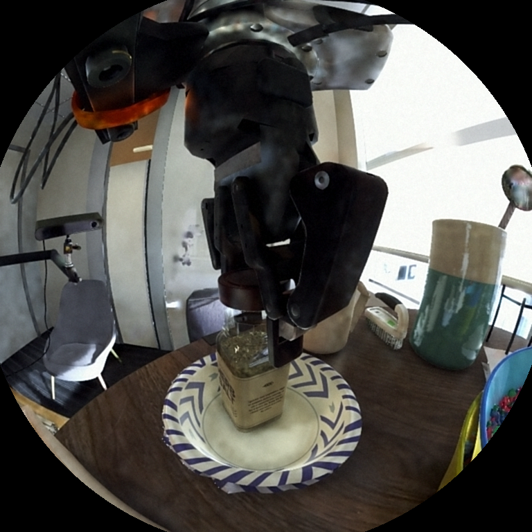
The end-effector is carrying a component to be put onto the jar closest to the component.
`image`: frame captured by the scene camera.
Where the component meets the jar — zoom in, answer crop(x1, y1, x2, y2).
crop(220, 250, 330, 360)
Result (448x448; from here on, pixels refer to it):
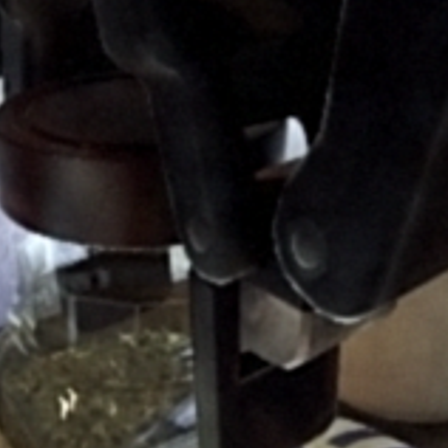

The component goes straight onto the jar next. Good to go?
Not yet. Tilt the component's tail end 3° right and 3° to the far side, pivoting on its leading end. Move the component 1.8 mm to the far side. Then slide it straight on.
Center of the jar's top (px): (135, 251)
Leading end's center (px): (140, 185)
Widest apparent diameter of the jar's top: 238 px
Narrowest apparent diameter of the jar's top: 98 px
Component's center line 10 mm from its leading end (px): (138, 121)
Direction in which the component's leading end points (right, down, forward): [0.01, 0.97, 0.25]
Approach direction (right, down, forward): [-0.03, 0.98, 0.19]
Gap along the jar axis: 11.8 mm
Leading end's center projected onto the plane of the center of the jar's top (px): (139, 256)
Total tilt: 4°
